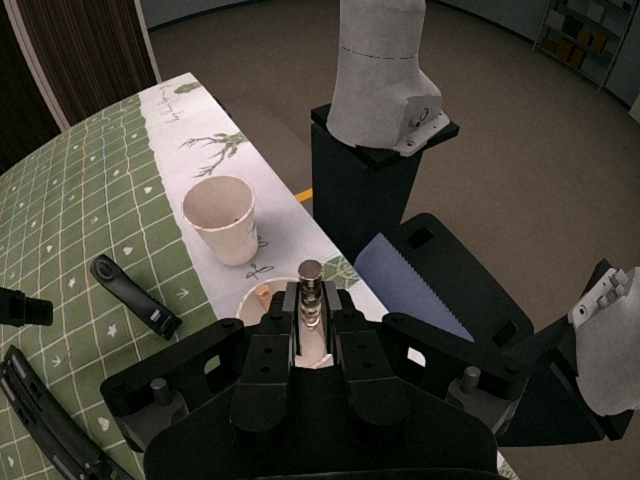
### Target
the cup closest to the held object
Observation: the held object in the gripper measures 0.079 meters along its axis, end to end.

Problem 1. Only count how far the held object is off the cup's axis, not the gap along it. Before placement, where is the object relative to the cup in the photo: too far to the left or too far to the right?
It's too far to the right.
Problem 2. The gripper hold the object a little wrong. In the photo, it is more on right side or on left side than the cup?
Right side
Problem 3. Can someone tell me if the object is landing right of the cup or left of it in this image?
It's landing right of it.
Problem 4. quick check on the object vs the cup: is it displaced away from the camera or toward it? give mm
toward the camera, 8 mm
